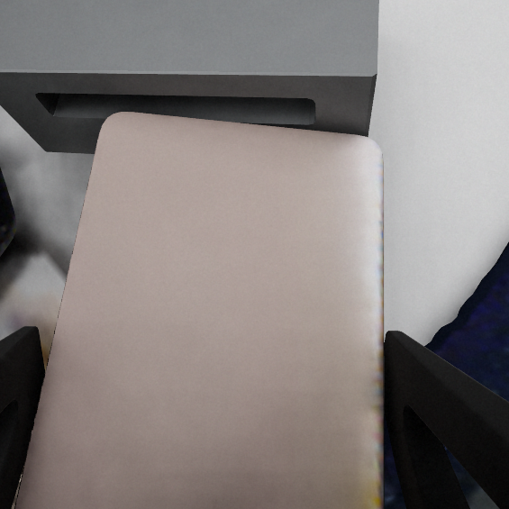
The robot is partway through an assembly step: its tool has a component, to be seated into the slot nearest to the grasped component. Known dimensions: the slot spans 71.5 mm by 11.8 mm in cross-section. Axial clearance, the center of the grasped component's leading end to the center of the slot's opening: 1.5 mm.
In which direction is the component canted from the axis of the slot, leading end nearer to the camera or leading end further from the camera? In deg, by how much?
nearer, 1°
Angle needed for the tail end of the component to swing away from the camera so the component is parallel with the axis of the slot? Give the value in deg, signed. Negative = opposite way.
-1
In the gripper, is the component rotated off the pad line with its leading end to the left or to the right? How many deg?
right, 6°
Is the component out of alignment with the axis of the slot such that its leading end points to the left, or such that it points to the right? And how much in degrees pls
left, 1°
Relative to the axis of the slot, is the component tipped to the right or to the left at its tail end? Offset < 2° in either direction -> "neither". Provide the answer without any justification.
neither
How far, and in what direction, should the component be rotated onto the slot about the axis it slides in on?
10 degrees counterclockwise
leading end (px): [242, 129]
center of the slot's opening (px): [171, 108]
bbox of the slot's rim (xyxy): [32, 92, 316, 125]
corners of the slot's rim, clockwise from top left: [32, 92], [315, 98], [316, 125], [52, 116]
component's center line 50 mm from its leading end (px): [219, 331]
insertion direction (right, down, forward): [0.14, -0.90, 0.40]
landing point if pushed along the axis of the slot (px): [242, 124]
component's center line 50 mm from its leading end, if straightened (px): [213, 329]
